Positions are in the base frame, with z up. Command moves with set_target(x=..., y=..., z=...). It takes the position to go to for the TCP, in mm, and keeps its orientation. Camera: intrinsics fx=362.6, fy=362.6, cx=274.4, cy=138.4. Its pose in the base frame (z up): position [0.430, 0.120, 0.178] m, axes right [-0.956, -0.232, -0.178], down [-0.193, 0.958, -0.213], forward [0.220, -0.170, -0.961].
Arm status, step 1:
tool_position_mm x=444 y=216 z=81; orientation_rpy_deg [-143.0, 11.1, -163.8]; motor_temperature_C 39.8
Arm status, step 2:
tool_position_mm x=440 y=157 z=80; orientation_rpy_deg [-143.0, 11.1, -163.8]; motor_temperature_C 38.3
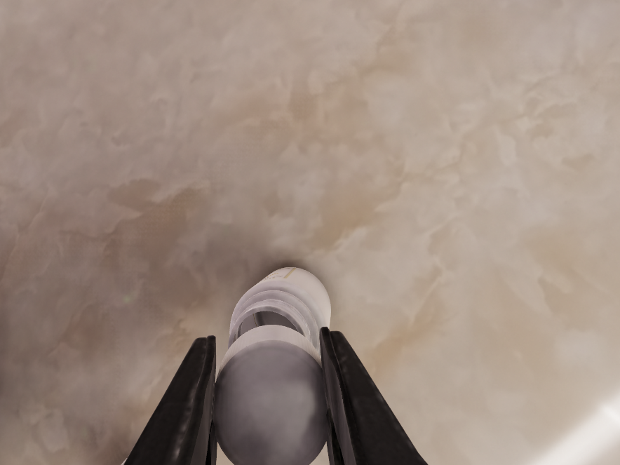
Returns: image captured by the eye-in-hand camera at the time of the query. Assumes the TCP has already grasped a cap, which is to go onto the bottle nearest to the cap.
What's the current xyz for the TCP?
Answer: x=440 y=157 z=80

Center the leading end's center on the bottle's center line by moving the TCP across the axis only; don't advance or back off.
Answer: set_target(x=444, y=154, z=80)
